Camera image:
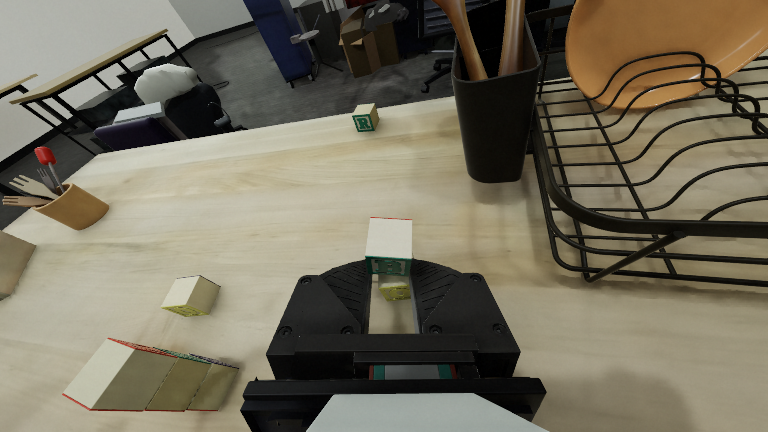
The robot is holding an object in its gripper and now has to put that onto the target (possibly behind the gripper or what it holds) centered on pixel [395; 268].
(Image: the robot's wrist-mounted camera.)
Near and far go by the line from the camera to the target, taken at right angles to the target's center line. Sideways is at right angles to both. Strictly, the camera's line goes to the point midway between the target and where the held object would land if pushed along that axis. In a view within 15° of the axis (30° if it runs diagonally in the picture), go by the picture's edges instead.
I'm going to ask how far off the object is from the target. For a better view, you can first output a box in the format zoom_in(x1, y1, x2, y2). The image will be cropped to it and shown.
zoom_in(350, 210, 450, 310)
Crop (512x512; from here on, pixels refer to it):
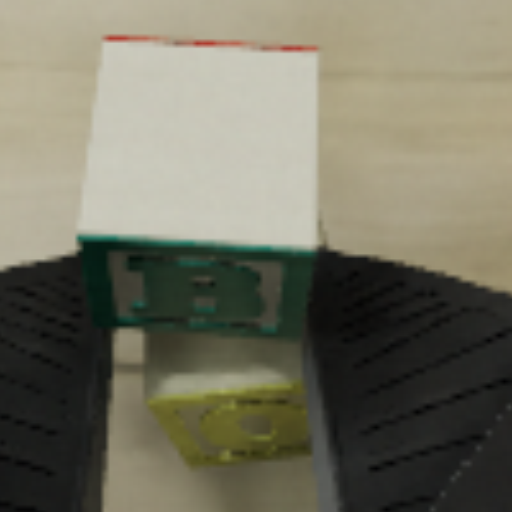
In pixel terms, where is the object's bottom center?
[203, 236]
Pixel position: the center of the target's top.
[233, 301]
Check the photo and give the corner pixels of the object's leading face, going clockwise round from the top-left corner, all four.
[115, 141], [305, 152], [300, 342], [92, 327]
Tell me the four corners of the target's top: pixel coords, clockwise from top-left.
[143, 230], [317, 205], [334, 381], [143, 403]
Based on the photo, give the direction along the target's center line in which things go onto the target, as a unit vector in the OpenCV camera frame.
[0.24, 0.61, 0.76]
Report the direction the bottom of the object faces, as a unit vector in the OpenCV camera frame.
[0.02, 0.56, 0.83]
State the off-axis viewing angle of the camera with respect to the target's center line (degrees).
29°
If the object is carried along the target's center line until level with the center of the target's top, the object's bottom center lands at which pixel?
[231, 299]
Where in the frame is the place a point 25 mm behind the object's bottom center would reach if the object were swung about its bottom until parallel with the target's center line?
[160, 143]
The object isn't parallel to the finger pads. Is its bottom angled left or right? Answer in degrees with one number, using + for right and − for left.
0
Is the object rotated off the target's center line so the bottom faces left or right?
Left
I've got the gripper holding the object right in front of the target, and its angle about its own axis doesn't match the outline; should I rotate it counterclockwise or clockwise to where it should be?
Rotate it 6° counterclockwise.
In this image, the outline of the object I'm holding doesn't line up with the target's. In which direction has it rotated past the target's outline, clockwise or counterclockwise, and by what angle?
Clockwise, 6°.
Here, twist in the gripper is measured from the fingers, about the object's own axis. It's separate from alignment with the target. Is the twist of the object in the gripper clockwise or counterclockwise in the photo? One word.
clockwise
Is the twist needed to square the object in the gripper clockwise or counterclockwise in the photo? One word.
counterclockwise
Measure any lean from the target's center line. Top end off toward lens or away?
toward
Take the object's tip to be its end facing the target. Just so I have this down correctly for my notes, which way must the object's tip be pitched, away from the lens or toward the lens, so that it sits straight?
Toward
